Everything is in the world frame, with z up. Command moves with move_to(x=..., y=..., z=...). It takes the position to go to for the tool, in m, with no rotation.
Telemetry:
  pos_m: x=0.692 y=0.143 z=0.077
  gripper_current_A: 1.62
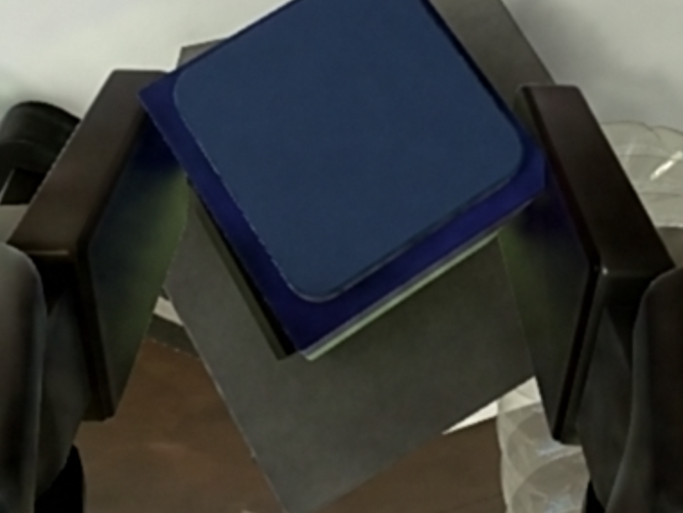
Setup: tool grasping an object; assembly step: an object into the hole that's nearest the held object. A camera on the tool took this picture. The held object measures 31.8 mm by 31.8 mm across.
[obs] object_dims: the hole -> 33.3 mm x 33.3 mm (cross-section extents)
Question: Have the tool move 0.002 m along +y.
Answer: move_to(x=0.692, y=0.145, z=0.077)
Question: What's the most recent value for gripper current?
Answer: 1.62 A
